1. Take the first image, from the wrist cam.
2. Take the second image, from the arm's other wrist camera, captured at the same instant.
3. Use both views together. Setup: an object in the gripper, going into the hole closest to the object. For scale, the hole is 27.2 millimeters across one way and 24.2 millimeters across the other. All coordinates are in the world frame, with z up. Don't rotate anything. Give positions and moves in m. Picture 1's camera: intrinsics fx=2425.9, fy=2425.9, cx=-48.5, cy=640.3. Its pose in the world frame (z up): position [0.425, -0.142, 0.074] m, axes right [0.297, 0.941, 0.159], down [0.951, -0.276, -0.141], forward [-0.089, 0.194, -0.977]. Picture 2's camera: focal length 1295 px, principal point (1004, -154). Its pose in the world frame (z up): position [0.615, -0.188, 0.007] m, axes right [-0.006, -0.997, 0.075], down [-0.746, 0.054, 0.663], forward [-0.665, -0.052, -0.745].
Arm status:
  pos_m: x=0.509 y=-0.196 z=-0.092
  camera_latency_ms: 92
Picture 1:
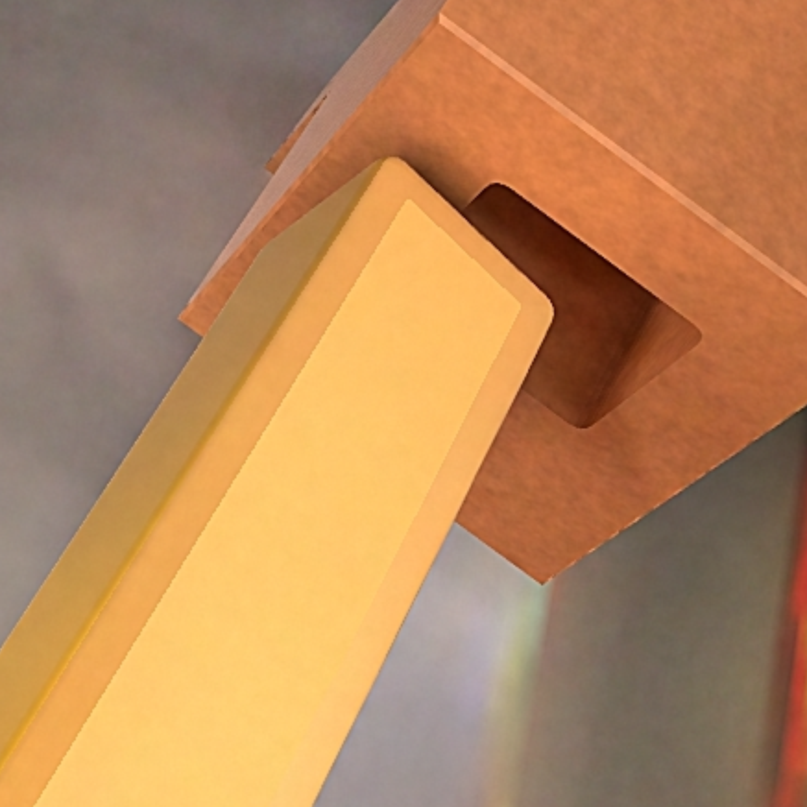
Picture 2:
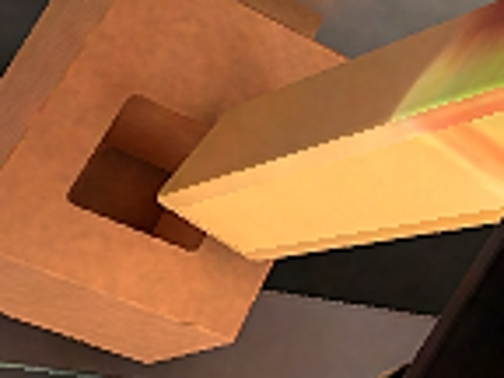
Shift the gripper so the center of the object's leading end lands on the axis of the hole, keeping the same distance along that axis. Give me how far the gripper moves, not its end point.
x=0.010 y=0.009 z=0.003

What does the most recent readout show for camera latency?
92 ms
